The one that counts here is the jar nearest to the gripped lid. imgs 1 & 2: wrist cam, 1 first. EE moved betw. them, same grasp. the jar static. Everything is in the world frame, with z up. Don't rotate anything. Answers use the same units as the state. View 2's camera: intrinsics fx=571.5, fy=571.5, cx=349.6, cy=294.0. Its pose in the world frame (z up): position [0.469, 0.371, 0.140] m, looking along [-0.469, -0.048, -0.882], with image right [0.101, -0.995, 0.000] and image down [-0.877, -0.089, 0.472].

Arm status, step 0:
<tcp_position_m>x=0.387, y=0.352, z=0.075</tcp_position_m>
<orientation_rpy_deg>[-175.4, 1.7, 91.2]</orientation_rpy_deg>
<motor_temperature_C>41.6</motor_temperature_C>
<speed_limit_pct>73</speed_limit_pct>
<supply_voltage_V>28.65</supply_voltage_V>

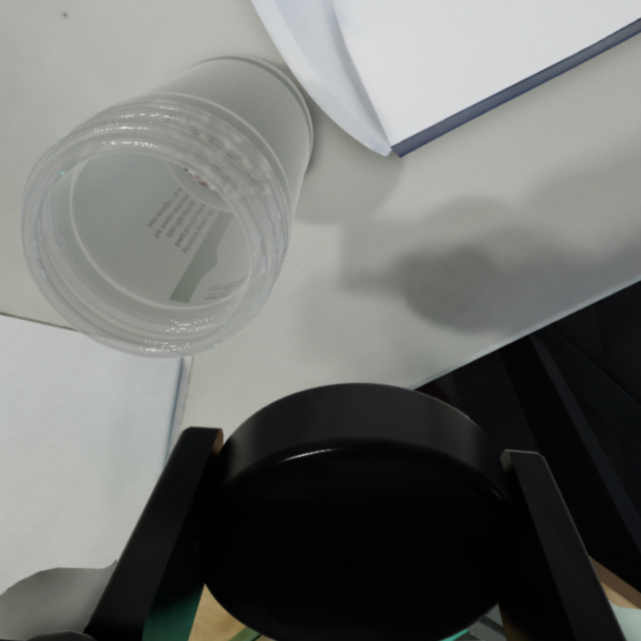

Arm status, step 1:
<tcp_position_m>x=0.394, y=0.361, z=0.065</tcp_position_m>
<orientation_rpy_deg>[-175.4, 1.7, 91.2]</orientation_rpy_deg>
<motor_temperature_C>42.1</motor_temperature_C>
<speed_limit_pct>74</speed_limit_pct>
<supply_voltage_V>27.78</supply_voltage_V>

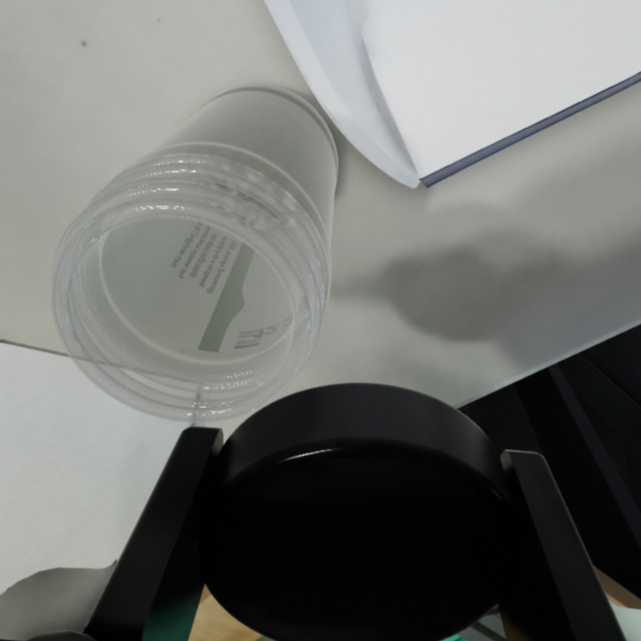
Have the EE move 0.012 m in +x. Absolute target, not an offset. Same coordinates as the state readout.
x=0.406, y=0.361, z=0.065

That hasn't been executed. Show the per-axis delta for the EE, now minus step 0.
x=0.007, y=0.009, z=-0.010

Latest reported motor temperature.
42.1 C
